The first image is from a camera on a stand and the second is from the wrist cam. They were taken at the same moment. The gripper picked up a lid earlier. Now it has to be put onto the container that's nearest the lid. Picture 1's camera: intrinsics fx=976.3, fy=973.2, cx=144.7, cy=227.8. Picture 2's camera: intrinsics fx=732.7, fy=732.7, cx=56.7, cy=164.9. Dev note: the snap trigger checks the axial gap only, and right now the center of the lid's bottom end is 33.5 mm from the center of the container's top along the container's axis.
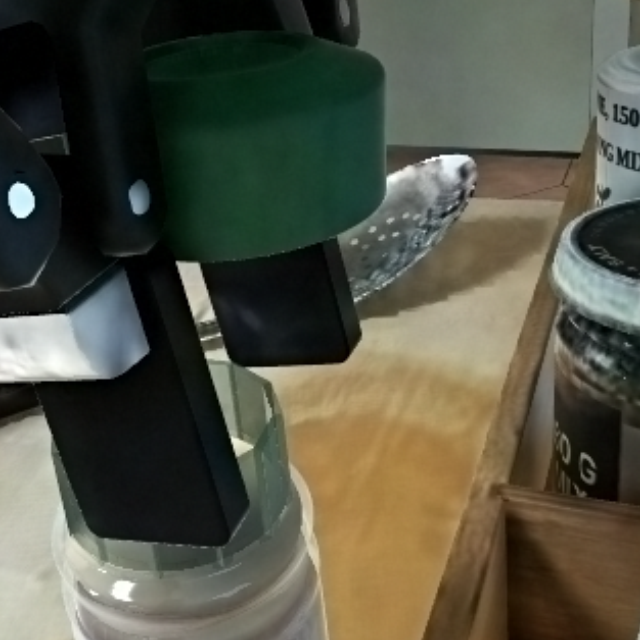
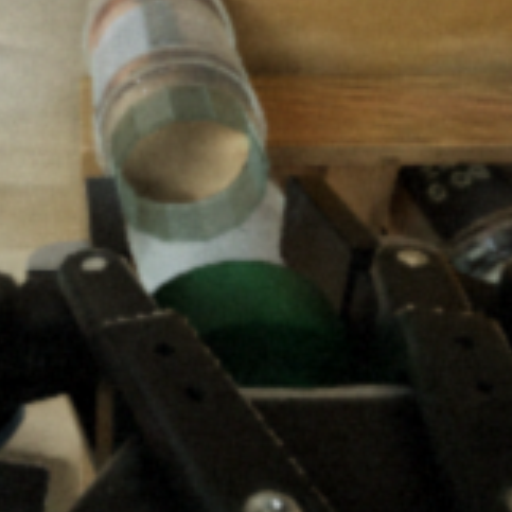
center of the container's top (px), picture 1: (164, 416)
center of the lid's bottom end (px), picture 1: (231, 199)
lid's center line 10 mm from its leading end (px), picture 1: (222, 127)
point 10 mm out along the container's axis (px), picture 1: (154, 358)
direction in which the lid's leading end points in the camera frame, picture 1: [0.14, 0.92, 0.37]
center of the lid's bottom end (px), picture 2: (229, 338)
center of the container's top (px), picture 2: (190, 182)
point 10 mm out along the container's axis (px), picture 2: (196, 209)
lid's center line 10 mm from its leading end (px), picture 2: (240, 379)
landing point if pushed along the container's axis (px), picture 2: (203, 230)
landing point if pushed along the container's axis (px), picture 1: (259, 414)
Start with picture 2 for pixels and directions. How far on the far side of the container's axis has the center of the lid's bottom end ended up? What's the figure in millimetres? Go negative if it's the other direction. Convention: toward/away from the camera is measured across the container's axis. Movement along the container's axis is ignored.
14.0
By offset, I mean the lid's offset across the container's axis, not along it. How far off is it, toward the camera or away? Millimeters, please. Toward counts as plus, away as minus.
-14.0 mm
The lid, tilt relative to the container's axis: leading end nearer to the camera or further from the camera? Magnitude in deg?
nearer, 1°
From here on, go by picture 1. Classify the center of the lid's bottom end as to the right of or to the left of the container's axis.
right
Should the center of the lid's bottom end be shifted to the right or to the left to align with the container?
left
